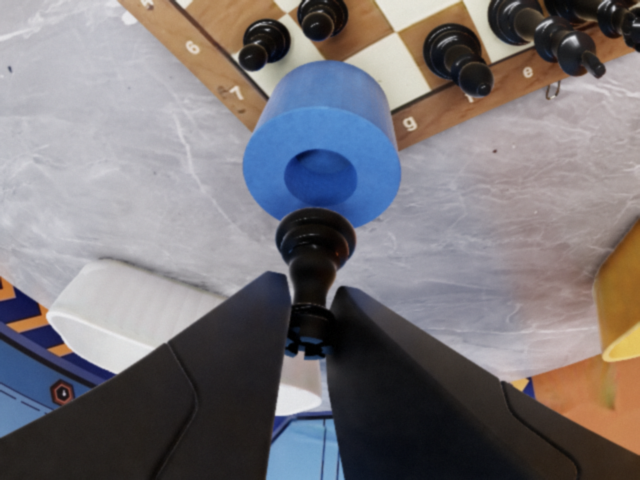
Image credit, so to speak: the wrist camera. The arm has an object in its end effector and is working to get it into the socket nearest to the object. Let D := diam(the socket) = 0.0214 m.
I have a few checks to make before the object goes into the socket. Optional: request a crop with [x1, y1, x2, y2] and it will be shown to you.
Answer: [140, 100, 490, 450]
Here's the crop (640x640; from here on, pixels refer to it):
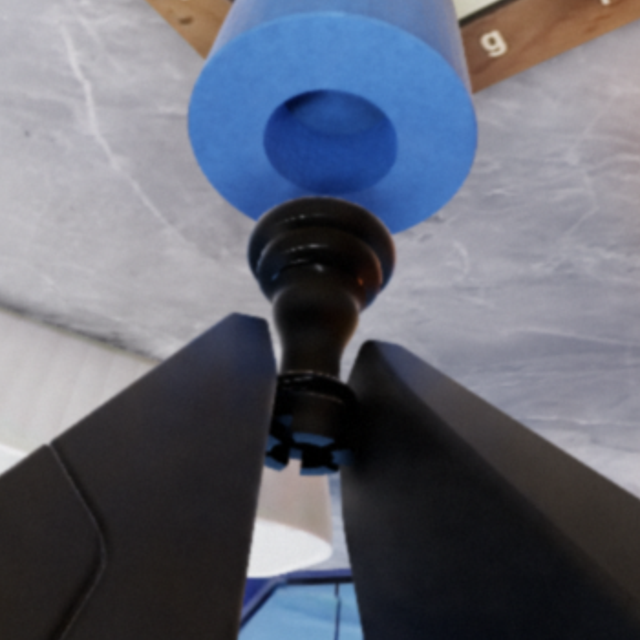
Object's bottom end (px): (322, 247)
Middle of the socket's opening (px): (330, 145)
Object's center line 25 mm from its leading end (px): (304, 426)
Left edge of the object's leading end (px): (249, 239)
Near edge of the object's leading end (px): (329, 192)
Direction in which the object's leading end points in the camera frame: [0.07, -0.73, 0.68]
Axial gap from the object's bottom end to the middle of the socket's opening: 24.3 mm
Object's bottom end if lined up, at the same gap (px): (315, 263)
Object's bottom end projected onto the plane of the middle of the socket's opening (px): (336, 129)
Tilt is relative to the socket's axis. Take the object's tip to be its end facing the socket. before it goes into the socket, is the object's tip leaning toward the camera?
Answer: no
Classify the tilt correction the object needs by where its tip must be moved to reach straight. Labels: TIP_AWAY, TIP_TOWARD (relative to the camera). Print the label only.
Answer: TIP_TOWARD
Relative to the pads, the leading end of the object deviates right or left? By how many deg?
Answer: Right, 2°
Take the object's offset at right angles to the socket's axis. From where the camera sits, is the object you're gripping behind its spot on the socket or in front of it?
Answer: In front
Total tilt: 3°
